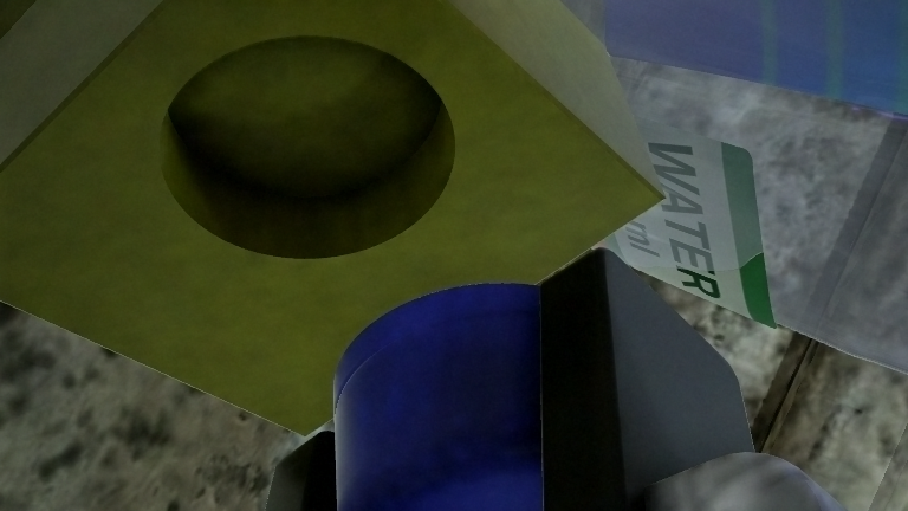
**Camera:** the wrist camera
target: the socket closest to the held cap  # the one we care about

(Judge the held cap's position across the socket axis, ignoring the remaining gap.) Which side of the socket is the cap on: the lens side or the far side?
the far side
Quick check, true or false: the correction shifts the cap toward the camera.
True
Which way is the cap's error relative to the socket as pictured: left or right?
Right
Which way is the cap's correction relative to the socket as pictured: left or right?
Left
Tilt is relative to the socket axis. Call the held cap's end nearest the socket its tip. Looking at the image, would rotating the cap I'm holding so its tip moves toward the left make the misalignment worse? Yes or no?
No
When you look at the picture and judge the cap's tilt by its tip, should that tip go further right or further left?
The tip should go further left.
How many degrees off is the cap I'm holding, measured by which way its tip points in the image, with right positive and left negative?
2.8°
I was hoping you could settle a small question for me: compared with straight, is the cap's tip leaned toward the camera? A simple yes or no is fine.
No
